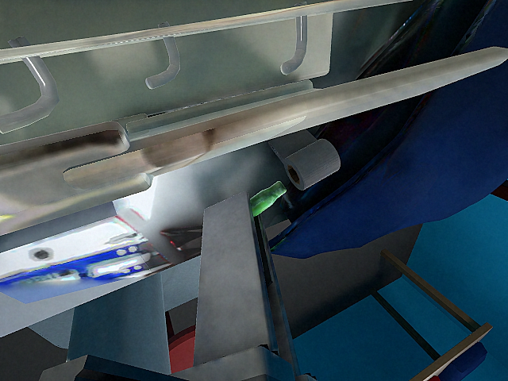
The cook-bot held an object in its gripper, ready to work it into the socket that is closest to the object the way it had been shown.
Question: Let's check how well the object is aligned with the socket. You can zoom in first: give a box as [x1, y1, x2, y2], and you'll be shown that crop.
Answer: [230, 130, 330, 230]
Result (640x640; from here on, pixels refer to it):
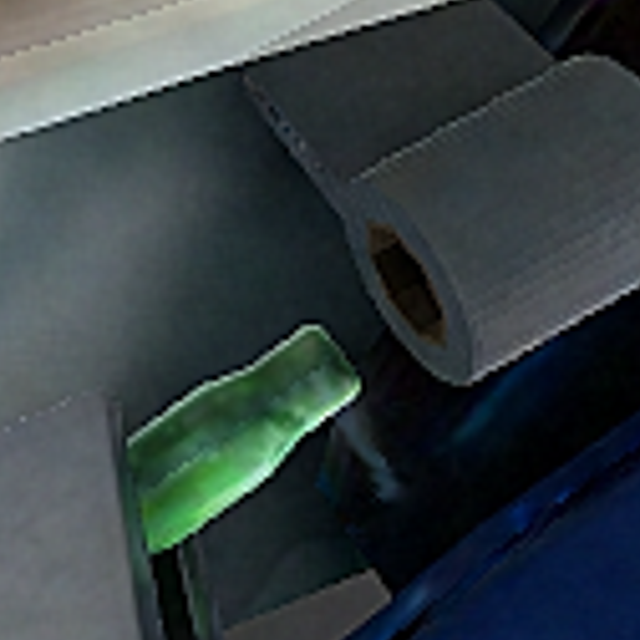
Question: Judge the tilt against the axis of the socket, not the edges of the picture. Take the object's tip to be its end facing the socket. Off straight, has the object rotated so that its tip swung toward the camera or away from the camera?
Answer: Toward the camera
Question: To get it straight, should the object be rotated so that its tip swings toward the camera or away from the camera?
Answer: Away from the camera
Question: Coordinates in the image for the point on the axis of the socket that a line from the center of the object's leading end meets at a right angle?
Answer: (347, 316)
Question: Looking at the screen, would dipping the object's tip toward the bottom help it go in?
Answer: Yes
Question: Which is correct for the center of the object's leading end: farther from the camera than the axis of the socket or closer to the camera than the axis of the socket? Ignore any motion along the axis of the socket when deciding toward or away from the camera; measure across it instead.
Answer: Farther
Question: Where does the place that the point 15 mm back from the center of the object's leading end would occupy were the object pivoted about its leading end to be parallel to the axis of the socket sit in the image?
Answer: (207, 429)
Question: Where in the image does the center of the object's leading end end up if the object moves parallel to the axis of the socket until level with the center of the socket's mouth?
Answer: (394, 323)
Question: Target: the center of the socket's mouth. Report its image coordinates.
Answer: (405, 283)
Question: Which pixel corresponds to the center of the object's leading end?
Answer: (339, 354)
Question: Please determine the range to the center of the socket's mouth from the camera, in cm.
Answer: 14.2 cm
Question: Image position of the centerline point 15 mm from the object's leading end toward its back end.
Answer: (214, 445)
